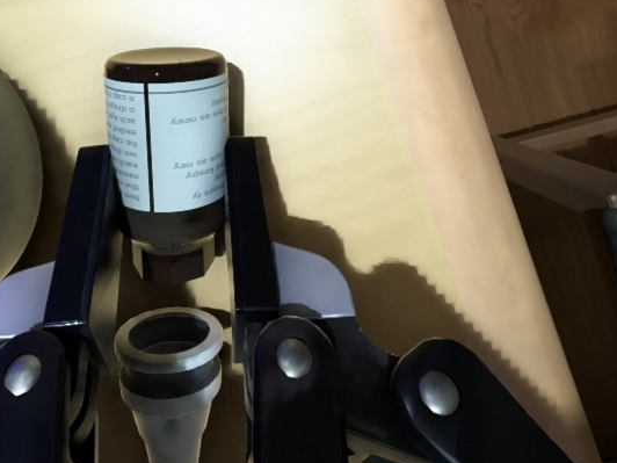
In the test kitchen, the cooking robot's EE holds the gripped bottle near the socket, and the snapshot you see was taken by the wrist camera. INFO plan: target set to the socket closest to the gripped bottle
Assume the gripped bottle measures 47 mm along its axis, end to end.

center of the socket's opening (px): x=169, y=331
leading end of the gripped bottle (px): x=174, y=261
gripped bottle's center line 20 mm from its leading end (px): x=170, y=177
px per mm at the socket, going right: 4.4
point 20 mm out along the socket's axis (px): x=165, y=244
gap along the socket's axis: 17.0 mm
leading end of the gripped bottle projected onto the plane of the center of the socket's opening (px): x=177, y=337
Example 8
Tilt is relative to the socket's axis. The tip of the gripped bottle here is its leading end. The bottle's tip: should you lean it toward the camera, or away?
toward
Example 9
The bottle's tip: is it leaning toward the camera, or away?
away
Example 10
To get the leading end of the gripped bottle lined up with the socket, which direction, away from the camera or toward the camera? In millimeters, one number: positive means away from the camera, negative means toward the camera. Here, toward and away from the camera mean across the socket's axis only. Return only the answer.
2.7
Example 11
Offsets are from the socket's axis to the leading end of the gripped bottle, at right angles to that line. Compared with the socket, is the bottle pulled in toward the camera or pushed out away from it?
Pulled in
